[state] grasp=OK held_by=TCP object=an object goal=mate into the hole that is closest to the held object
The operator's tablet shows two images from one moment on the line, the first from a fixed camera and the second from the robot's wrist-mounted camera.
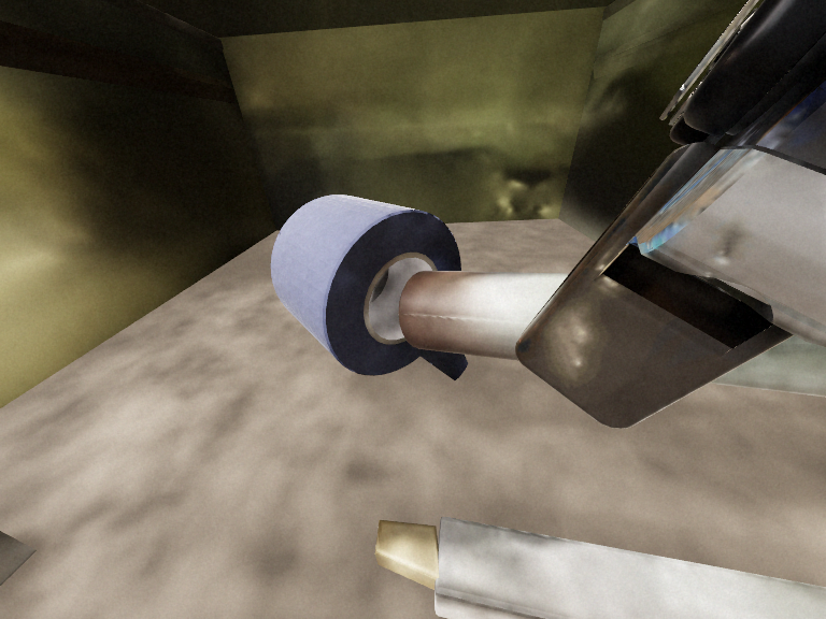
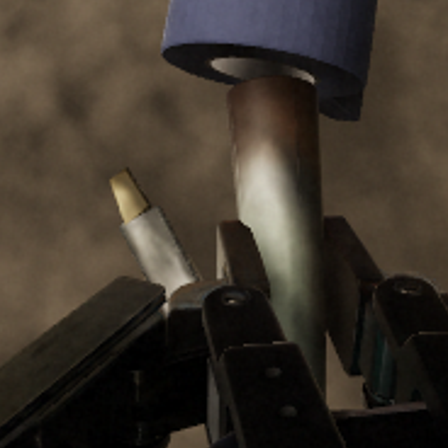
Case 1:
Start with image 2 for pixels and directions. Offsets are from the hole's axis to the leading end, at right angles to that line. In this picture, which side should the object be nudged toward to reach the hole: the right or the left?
It should be nudged toward the left.
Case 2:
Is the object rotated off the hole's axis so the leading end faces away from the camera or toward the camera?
away
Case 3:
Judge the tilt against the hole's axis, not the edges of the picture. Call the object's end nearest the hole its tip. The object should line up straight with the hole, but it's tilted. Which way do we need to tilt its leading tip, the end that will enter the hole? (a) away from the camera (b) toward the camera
b
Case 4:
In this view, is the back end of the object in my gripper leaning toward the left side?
No
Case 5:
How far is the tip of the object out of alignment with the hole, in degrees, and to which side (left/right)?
13 degrees, left
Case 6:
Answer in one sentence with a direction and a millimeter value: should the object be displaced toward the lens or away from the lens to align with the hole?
It should be displaced 2.7 mm toward the lens.
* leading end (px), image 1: [423, 309]
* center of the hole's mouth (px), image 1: [405, 300]
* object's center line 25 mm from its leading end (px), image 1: [508, 316]
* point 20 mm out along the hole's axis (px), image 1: [457, 329]
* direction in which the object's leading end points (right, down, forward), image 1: [-0.77, -0.06, 0.64]
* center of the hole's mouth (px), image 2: [262, 72]
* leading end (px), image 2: [271, 94]
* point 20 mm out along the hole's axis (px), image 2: [249, 153]
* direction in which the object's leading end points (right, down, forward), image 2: [-0.02, -0.95, 0.32]
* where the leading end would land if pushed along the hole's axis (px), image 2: [274, 76]
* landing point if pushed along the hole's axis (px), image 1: [413, 304]
